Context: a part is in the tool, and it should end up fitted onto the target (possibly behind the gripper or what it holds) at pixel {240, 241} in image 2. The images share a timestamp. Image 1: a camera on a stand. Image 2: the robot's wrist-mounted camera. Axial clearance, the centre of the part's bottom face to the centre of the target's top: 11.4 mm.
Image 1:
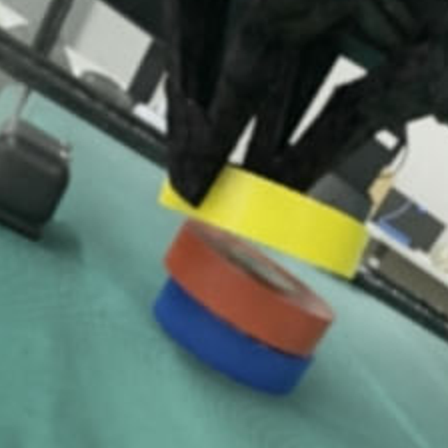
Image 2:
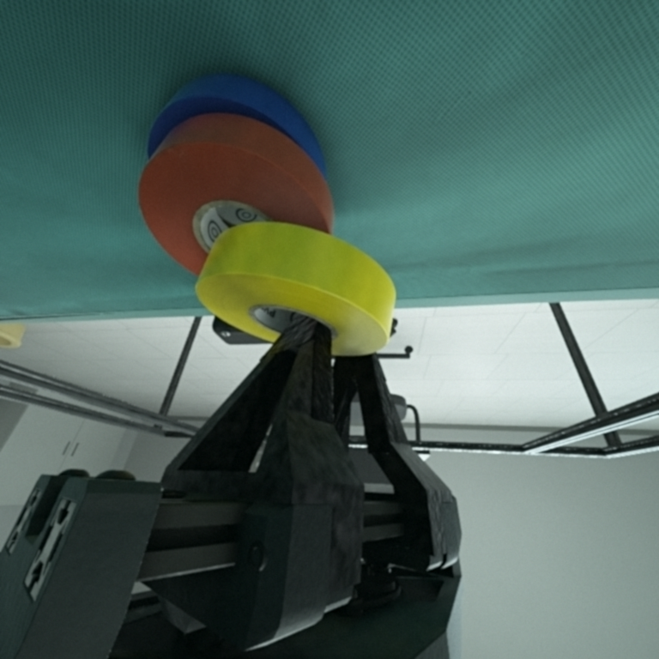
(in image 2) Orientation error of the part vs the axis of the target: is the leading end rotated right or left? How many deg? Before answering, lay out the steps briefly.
Leading end at [304, 285]
10 mm back along its center line: [299, 306]
If it were straight, that would be at [302, 304]
The difference has a component of 2.1 px left
At about 2.41 px/mm, that's 2.1 / 2.41 = 0.9 mm
Its tail end leans asin(0.9 / 10) = 5° that way, so its leading end points right
Answer: right, 5 degrees
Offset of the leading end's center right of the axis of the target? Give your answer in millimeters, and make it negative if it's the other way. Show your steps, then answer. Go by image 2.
Leading end at [304, 285], target at [240, 241]
Gap along the axis ≈ 11.4 mm
Pushed straight on, it lands at [307, 265]
Its miss has a component of 70.5 px right
Scale that way ≈ 2.39 px/mm
Offset = 70.5 / 2.39 = 29.5 mm
Answer: 29.5
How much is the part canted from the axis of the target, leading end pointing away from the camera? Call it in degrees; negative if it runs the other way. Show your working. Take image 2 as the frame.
If it were straight, the part would be seen about 51° from end-on
It's seen about 64° from end-on
Its tail end leans 64 - 51 = 13° farther from the camera, so its leading end points closer to the camera
Answer: -13
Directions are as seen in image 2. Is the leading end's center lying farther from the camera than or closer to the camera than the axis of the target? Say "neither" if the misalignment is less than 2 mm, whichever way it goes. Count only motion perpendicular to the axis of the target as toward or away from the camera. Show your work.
Image 2: leading end at [304, 285], target at [240, 241]
Image 1: leading end at [257, 242], target at [263, 268]
Let g be the gap along the axis, d the offset away from image 2's camera, and s the offset to the right in image 2
s ≈ 29.5 mm
In image 2 it looks 7.0 mm out along the axis: 0.72 g + 0.68 d - 0.11 s = 7.0
In image 1 it looks -6.9 mm across the axis (right is positive): -0.99 d - 0.13 s = -6.9
Solving: g = 11.3 mm, d = 3.1 mm
Answer: farther
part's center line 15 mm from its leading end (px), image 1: [271, 203]
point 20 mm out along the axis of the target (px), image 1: [288, 227]
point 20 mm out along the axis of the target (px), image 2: [228, 278]
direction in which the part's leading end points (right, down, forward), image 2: [0.22, -0.92, 0.32]
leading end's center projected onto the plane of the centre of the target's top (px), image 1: [242, 268]
